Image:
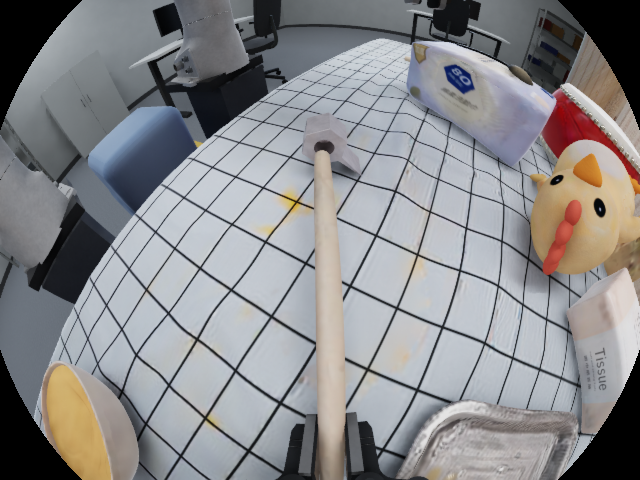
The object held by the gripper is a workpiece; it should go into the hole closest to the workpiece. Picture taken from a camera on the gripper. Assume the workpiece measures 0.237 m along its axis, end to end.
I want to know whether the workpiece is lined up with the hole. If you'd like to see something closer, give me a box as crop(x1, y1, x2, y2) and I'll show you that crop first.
crop(270, 100, 370, 200)
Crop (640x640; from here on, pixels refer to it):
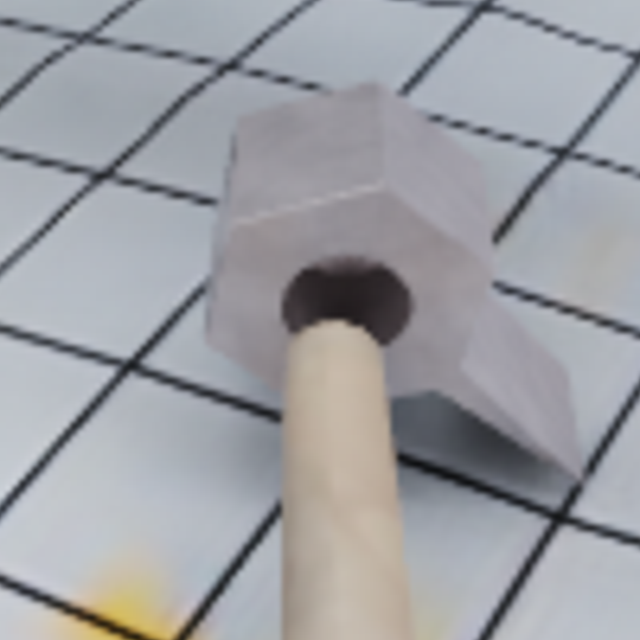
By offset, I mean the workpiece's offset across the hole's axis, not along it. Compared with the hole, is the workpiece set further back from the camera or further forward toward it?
Further forward
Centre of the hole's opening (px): (347, 308)
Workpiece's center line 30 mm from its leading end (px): (340, 523)
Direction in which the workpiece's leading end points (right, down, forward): [-0.02, -0.87, 0.49]
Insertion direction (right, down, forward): [0.00, -0.87, 0.50]
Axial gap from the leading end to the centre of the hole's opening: 14.5 mm
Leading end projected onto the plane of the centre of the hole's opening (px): (332, 284)
